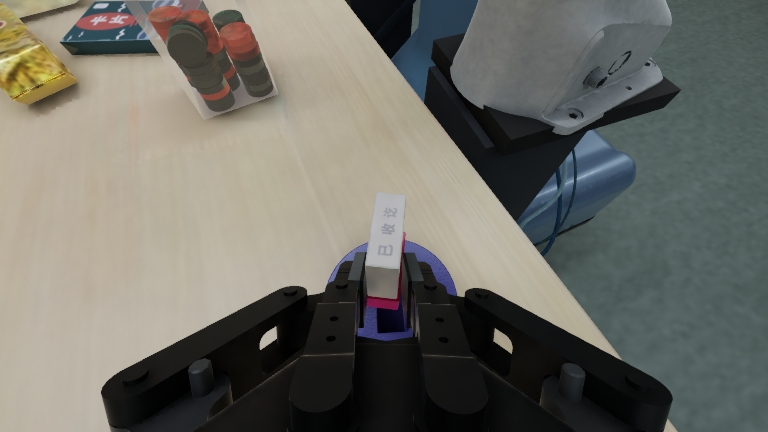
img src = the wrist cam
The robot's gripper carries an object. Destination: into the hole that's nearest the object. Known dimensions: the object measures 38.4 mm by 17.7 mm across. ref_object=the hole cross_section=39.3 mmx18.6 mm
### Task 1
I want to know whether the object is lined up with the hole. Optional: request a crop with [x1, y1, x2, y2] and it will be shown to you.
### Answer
[260, 190, 460, 390]
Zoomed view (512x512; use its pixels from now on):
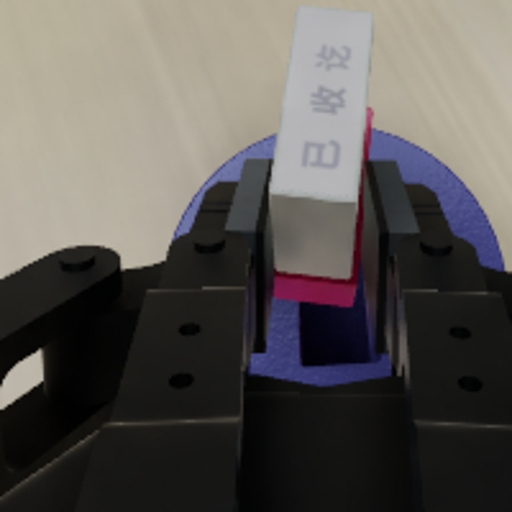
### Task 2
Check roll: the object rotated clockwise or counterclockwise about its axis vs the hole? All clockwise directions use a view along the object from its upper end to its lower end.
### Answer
Clockwise
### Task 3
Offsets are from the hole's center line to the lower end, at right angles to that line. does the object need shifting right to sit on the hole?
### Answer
yes
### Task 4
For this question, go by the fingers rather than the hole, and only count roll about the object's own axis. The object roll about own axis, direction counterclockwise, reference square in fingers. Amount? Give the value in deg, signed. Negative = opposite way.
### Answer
-6
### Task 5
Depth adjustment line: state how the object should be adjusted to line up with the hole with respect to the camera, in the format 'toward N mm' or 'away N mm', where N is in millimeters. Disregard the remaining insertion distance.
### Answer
toward 10 mm
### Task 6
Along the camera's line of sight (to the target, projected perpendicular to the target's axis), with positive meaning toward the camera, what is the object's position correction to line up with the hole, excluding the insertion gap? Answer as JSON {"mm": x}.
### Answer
{"mm": 10}
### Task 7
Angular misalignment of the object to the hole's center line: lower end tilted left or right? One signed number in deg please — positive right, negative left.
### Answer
0
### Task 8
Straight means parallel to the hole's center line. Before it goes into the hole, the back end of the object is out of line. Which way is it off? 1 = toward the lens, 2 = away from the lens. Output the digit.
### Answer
1
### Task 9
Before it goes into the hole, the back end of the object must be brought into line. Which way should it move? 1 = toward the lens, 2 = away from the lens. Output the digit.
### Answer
2
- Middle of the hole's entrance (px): [335, 278]
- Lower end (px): [322, 218]
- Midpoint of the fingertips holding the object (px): [320, 217]
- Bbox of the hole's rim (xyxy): [292, 198, 381, 367]
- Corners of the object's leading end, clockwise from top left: [294, 137], [367, 145], [352, 307], [272, 298]
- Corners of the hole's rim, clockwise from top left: [292, 202], [366, 198], [381, 362], [300, 367]
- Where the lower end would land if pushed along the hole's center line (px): [321, 237]
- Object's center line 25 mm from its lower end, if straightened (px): [322, 177]
